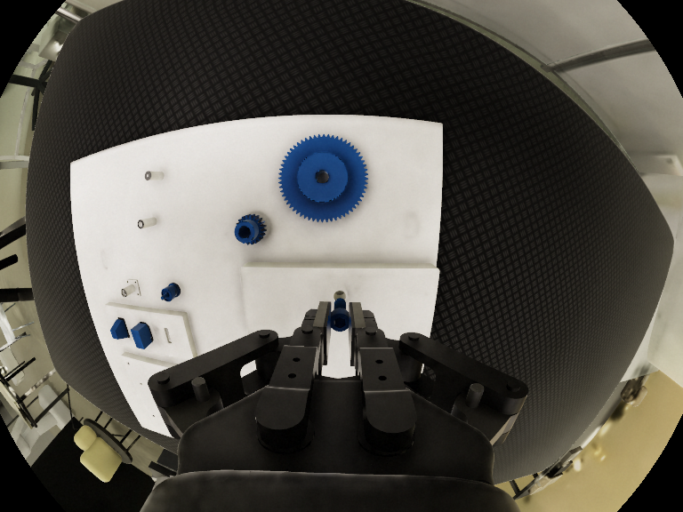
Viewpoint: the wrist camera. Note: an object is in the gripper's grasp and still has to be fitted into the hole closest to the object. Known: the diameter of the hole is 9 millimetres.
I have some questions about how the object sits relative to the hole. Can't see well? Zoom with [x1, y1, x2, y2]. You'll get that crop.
[280, 250, 380, 350]
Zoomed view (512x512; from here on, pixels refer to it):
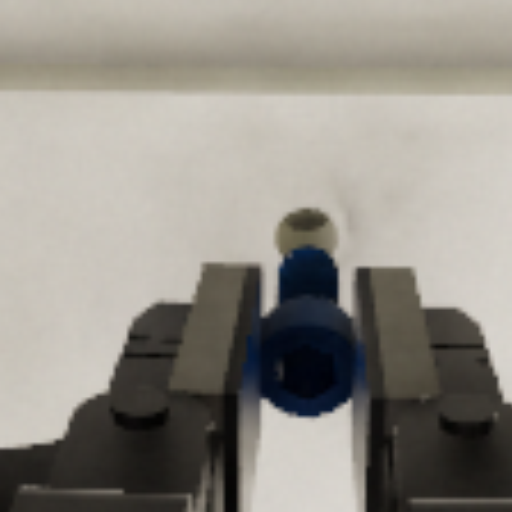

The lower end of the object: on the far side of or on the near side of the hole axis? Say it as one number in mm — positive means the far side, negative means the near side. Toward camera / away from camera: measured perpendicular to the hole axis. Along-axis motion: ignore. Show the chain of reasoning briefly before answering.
Leading end at (308, 271), hole at (307, 238)
Gap along the axis ≈ 15.3 mm
Pushed straight in, it lands at (306, 227)
Its miss has a component of 10.4 px to the near side
Scale that way ≈ 6.36 px/mm
Offset = 10.4 / 6.36 = 1.6 mm
Answer: -1.6

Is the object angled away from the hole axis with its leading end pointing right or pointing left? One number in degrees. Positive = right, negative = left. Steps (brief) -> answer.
Leading end at (308, 271)
20 mm back along its center line: (307, 341)
If it were straight, that would be at (310, 340)
The difference has a component of 3.4 px left
At about 8.45 px/mm, that's 3.4 / 8.45 = 0.4 mm
Its back end leans asin(0.4 / 20) = 1° that way, so its leading end points right
Answer: 1

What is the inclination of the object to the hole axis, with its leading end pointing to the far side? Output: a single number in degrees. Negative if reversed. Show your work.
Leading end at (308, 271)
20 mm back along its center line: (307, 341)
If it were straight, that would be at (310, 340)
The difference has a component of 0.7 px to the far side
At about 7.36 px/mm, that's 0.7 / 7.36 = 0.1 mm
Its back end leans asin(0.1 / 20) = 0° that way
Answer: 0

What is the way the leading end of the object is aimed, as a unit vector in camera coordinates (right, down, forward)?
[0.00, -0.25, 0.97]

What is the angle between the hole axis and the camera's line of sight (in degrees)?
23
